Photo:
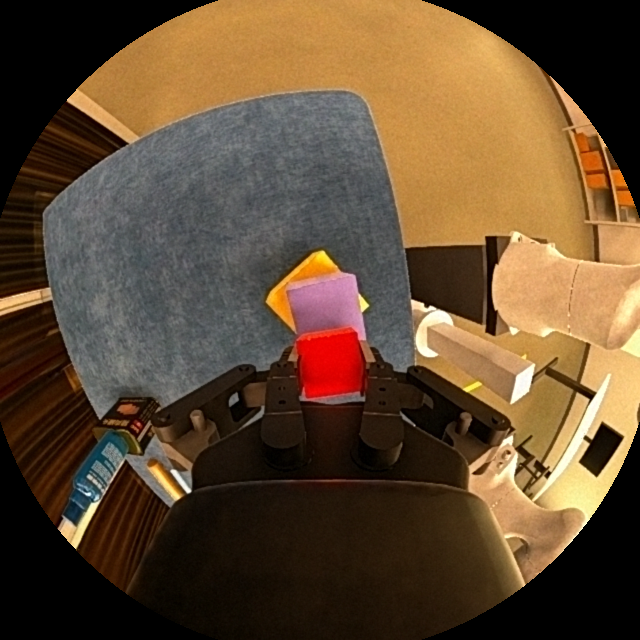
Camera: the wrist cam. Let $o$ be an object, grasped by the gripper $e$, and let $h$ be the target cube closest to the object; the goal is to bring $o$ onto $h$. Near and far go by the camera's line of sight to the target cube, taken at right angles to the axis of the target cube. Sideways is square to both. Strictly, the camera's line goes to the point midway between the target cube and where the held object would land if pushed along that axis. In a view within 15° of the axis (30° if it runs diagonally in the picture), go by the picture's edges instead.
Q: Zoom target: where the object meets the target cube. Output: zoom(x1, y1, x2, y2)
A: zoom(220, 260, 420, 460)
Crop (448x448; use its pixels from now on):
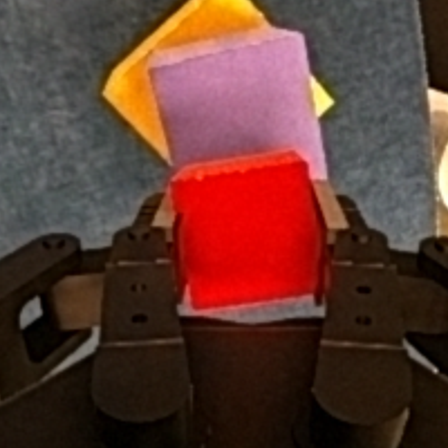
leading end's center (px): (248, 211)
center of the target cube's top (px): (243, 126)
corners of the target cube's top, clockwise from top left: (146, 68), (303, 32), (328, 177), (185, 216)
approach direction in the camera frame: [-0.15, -0.25, 0.96]
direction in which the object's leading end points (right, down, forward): [0.05, -0.05, 1.00]
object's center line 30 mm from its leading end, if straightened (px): (271, 255)
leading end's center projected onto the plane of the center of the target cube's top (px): (242, 200)
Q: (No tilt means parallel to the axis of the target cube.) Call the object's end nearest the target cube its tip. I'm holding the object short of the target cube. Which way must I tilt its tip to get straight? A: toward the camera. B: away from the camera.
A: A
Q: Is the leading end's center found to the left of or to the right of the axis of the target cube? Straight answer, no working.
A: left
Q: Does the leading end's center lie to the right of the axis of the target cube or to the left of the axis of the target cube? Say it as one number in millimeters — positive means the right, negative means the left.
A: -13
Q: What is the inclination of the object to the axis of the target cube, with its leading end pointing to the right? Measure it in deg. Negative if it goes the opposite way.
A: 3.8
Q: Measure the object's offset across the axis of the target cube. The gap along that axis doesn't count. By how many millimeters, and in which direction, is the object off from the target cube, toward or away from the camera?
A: 22 mm away from the camera
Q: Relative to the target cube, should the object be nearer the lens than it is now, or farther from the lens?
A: Nearer
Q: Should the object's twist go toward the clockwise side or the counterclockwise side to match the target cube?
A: counterclockwise
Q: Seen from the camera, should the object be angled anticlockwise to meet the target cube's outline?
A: Yes
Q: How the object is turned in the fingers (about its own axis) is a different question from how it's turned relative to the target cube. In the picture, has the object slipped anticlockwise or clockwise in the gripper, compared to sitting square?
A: anticlockwise
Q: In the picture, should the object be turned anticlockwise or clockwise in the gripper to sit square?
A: clockwise
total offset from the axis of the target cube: 25 mm
